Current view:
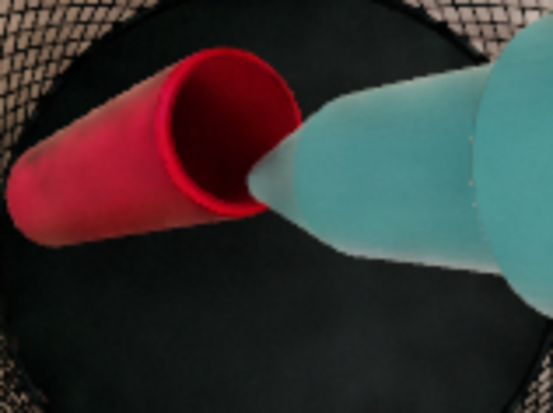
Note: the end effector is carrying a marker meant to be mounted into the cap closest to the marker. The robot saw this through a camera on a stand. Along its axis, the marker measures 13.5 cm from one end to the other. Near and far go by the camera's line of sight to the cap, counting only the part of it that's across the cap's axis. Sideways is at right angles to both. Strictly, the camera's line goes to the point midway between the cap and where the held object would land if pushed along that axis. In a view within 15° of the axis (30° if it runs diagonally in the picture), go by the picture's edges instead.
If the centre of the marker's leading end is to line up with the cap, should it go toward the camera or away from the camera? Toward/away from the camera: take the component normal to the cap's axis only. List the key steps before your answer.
Leading end at (262, 181), cap at (235, 130)
Gap along the axis ≈ 11.6 mm
Pushed straight in, it lands at (188, 199)
Its miss has a component of 64.3 px toward the camera
Scale that way ≈ 9.2 px/mm
Offset = 64.3 / 9.2 = 7.0 mm
=> Away
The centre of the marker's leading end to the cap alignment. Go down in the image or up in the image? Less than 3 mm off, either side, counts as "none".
Up
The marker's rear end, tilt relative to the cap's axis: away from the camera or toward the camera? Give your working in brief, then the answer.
Leading end at (262, 181)
20 mm back along its center line: (410, 172)
If it were straight, that would be at (444, 142)
The difference has a component of 36.0 px toward the camera
At about 11.12 px/mm, that's 36.0 / 11.12 = 3.2 mm
Its rear end leans asin(3.2 / 20) = 9° that way, so its leading end points away from the camera
=> Toward
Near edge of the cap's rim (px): (173, 147)
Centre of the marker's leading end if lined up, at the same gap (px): (312, 106)
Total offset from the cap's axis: 8.6 mm
